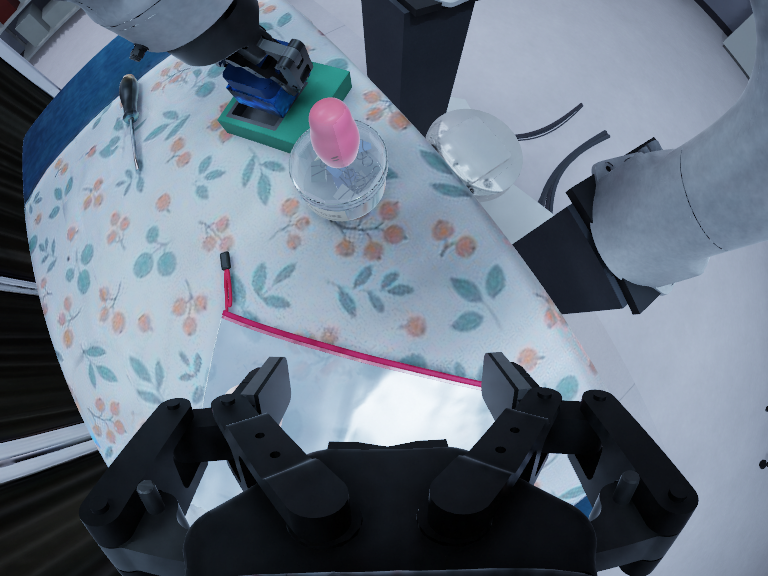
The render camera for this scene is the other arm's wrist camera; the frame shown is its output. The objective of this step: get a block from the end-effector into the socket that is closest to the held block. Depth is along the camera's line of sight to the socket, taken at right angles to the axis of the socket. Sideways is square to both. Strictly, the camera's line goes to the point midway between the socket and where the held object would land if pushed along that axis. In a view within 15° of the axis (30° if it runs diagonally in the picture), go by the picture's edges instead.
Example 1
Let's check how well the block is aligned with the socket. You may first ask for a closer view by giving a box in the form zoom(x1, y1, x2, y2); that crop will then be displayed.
zoom(200, 0, 360, 160)
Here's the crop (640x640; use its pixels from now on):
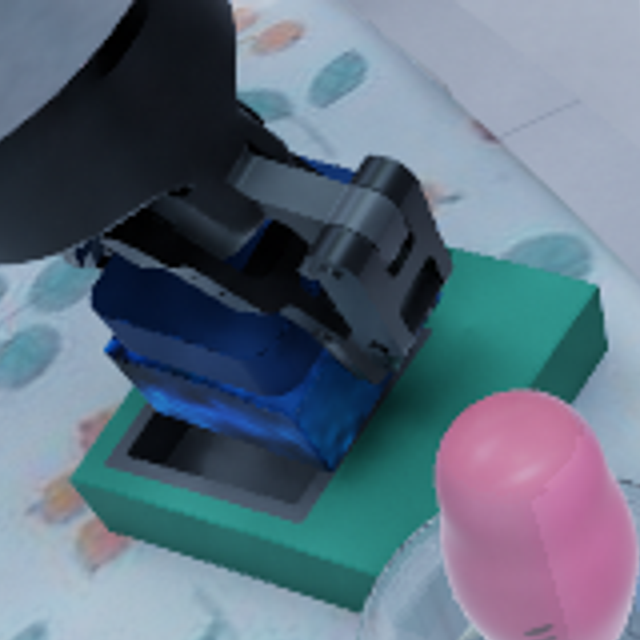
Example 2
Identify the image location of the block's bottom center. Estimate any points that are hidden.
(296, 349)
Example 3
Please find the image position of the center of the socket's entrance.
(264, 394)
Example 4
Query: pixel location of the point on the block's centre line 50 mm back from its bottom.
(241, 261)
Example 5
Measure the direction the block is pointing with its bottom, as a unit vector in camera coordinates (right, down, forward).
[-0.01, -0.08, 1.00]
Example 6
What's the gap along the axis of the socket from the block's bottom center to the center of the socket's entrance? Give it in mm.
14 mm
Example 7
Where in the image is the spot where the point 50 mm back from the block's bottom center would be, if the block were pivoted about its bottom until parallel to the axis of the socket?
(243, 234)
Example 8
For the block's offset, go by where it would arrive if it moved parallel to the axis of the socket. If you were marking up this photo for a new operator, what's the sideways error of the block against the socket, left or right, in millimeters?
Right, 14 mm
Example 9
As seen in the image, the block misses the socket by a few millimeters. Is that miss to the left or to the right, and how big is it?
To the right, 14 mm
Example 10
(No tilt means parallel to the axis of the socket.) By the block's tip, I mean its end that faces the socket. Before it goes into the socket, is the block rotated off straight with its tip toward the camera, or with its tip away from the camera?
It's rotated with its tip away from the camera.
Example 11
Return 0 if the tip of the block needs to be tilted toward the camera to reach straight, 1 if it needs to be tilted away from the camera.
0
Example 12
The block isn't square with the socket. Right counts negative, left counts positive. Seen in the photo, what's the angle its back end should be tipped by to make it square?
-4°
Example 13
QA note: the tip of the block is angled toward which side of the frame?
Right
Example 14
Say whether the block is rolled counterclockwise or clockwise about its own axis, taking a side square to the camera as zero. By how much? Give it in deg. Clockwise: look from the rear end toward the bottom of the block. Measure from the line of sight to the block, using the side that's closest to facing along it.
Counterclockwise, 33°
